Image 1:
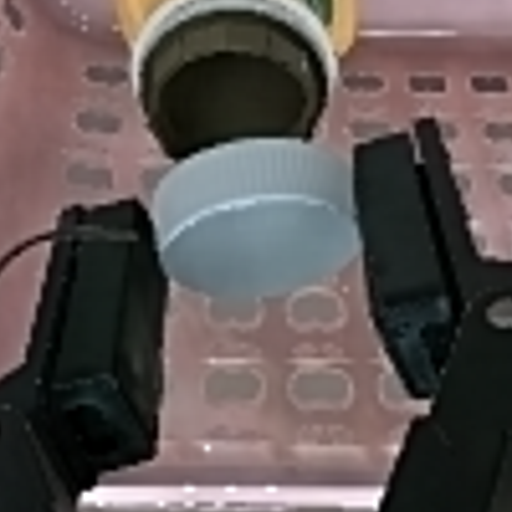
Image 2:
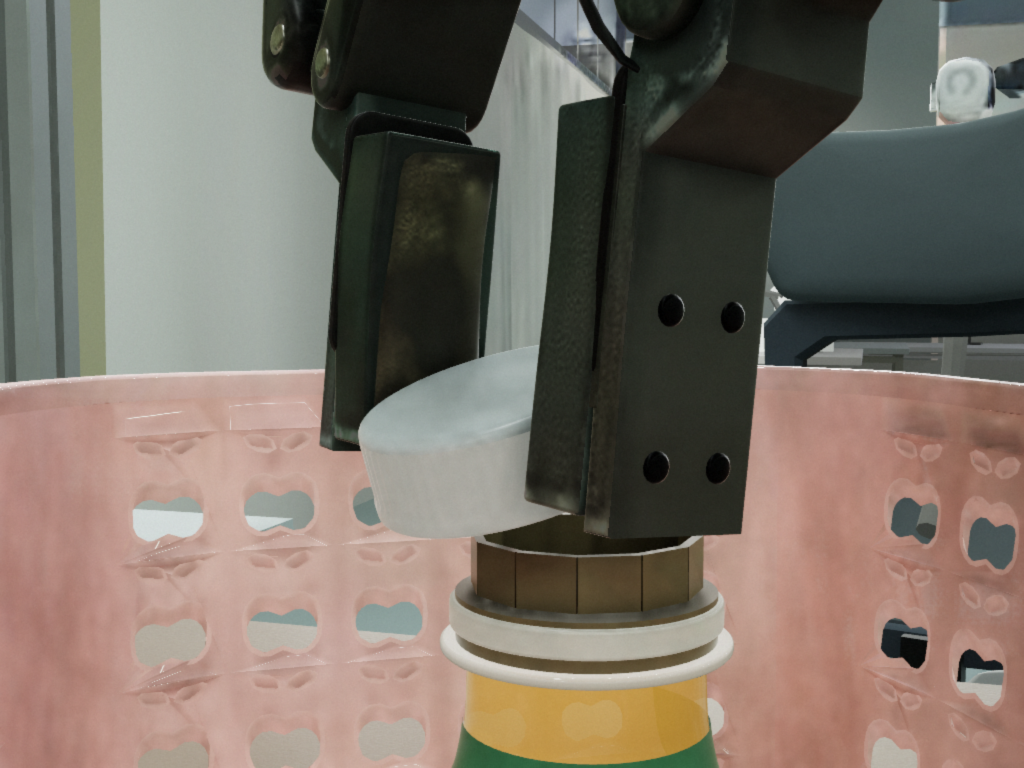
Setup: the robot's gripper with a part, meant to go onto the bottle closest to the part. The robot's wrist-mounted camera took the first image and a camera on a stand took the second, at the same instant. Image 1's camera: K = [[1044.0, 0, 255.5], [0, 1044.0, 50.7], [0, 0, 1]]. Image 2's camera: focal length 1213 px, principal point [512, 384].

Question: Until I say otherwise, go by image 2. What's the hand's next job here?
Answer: Swing the part's rear end 15° to the right and 12° away from the viewer, pivoting on its leading end. Shift the part 9.9 mm to the right and 7.5 mm away from the viewer. Then guide it straight on.
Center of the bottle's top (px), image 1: [233, 116]
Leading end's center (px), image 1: [254, 194]
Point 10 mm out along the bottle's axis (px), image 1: [232, 148]
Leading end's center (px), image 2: [515, 474]
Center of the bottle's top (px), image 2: [585, 532]
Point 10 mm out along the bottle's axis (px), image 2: [586, 463]
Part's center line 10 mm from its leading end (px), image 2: [496, 407]
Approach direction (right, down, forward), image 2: [0.00, 1.00, 0.08]
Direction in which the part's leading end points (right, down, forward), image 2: [0.26, 0.93, 0.26]
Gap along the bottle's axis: 9.4 mm
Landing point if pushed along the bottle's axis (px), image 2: [515, 542]
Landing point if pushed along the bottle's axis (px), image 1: [253, 163]
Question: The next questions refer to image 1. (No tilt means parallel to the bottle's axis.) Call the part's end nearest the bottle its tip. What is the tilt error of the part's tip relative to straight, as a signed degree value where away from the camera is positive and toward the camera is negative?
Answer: -18°
